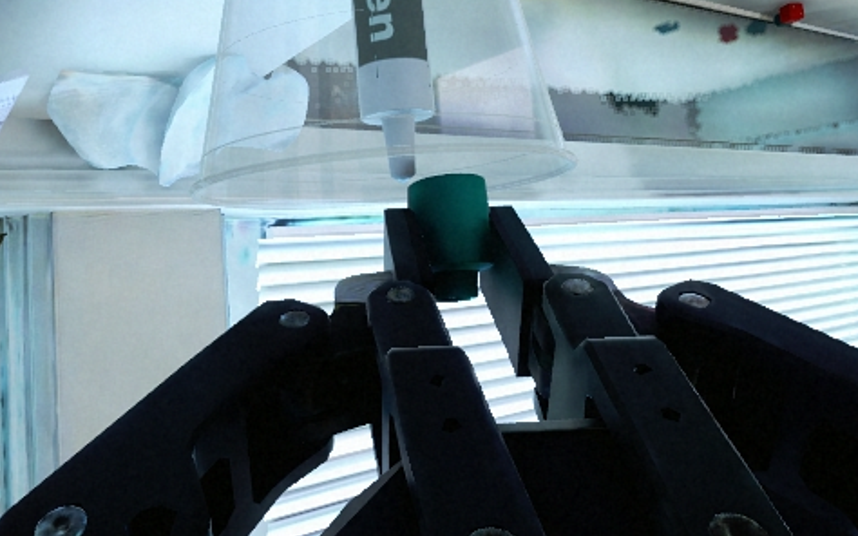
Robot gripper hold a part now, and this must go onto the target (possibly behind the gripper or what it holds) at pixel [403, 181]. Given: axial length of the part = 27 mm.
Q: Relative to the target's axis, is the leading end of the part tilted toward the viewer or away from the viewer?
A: Away
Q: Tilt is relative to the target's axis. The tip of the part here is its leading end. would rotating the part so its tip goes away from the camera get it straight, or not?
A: no
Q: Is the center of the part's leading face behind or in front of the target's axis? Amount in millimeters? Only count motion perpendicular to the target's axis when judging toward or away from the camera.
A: Can't tell exactly from this view: probably between 11.0 mm in front and 3.0 mm behind. I'd look again from closer, or from another side.
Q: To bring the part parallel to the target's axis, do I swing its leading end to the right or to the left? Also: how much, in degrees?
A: Left, 1°
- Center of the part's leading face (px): (445,182)
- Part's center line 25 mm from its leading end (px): (454,290)
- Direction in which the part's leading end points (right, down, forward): [-0.05, -0.96, 0.27]
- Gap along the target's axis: 1.5 mm
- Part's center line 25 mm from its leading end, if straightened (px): (455,290)
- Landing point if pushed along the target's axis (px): (445,176)
